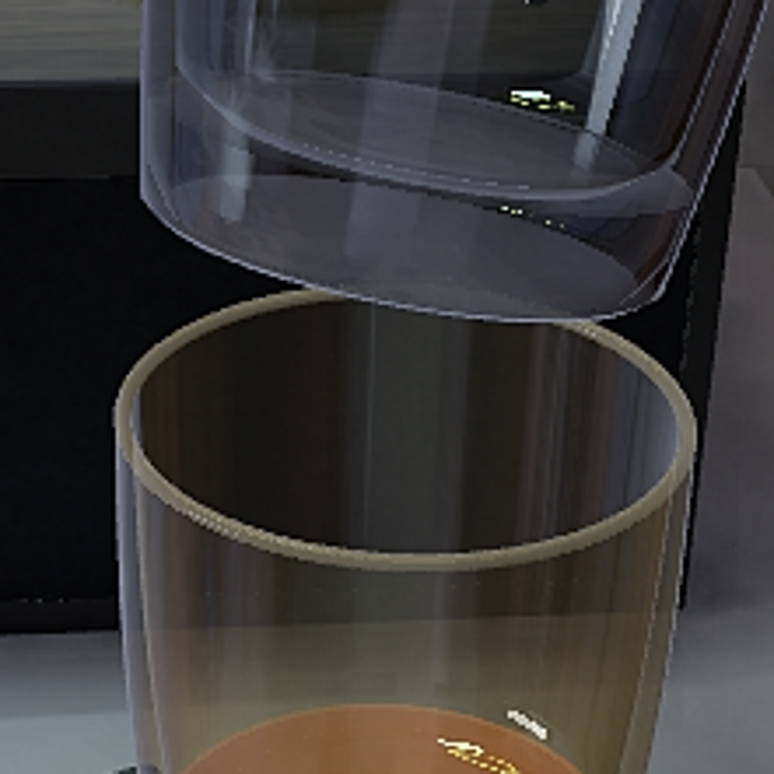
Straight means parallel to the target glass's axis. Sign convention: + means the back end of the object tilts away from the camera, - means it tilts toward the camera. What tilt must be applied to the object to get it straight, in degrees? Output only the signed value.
-12
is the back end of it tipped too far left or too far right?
right
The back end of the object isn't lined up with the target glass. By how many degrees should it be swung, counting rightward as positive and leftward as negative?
-8°
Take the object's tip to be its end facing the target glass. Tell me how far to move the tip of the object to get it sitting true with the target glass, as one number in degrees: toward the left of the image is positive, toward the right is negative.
-8°
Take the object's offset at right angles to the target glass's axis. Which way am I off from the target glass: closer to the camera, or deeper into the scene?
Closer to the camera.
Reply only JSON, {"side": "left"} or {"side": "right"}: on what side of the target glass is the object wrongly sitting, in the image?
{"side": "left"}
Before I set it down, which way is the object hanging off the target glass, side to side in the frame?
Left
